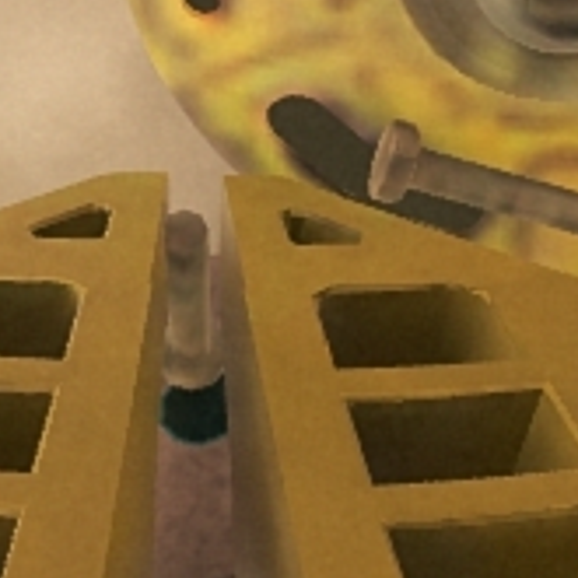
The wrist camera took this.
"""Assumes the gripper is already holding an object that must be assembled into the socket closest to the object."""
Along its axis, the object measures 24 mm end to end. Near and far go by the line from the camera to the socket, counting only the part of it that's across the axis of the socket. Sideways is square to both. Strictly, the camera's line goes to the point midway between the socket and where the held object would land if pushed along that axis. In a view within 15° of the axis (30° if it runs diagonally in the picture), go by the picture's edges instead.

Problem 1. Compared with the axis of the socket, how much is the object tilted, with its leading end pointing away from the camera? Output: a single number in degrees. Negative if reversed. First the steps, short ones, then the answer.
Leading end at [191, 358]
20 mm back along its center line: [185, 253]
If it were straight, that would be at [125, 241]
The difference has a component of 34.1 px closer to the camera
At about 9.34 px/mm, that's 34.1 / 9.34 = 3.7 mm
Its back end leans asin(3.7 / 20) = 11° that way, so its leading end points farther from the camera
Answer: 11
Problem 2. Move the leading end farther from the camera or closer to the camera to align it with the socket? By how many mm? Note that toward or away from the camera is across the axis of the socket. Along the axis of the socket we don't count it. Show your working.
Leading end at [191, 358], socket at [201, 406]
Gap along the axis ≈ 4.8 mm
Pushed straight in, it lands at [205, 382]
Its miss has a component of 19.4 px farther from the camera
Scale that way ≈ 8.5 px/mm
Offset = 19.4 / 8.5 = 2.3 mm
Answer: closer, 2.3 mm
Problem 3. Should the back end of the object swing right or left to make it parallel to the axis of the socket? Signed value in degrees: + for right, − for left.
-11
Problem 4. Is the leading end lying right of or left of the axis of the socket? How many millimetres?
right, 1.5 mm
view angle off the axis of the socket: 32°
